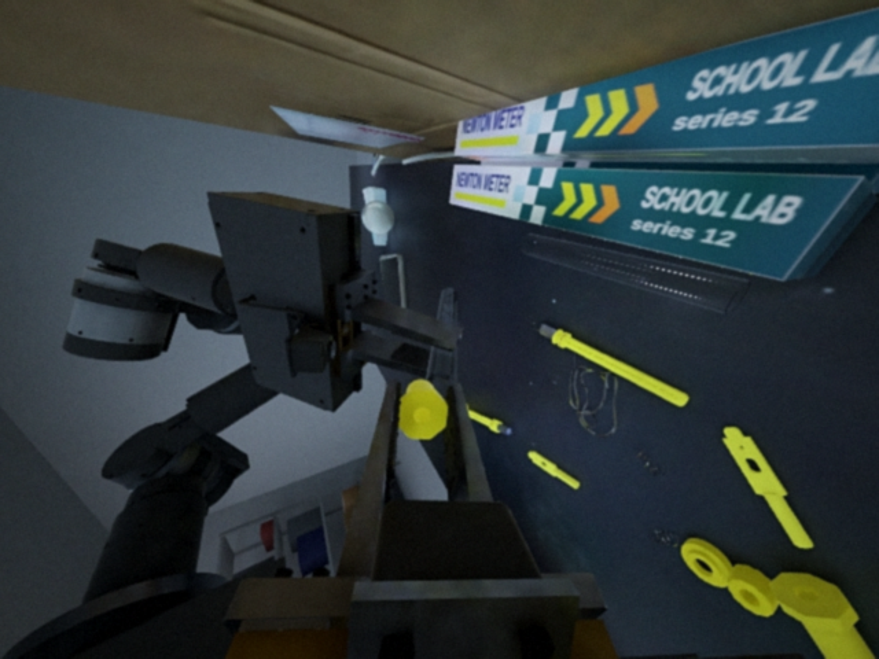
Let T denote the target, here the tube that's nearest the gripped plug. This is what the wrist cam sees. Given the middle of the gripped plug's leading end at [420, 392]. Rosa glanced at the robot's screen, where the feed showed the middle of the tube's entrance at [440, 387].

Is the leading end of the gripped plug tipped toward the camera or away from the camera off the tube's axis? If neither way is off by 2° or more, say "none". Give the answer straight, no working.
Away
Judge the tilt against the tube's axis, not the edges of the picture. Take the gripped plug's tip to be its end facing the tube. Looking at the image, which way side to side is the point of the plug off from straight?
Left
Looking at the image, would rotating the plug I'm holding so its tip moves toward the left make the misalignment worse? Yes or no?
Yes
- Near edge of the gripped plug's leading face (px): [421, 379]
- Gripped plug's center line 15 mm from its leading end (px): [421, 403]
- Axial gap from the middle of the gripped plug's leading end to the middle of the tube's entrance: 6.0 mm
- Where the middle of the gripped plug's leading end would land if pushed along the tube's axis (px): [421, 385]
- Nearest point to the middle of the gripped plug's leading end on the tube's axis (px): [440, 394]
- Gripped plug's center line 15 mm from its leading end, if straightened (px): [416, 413]
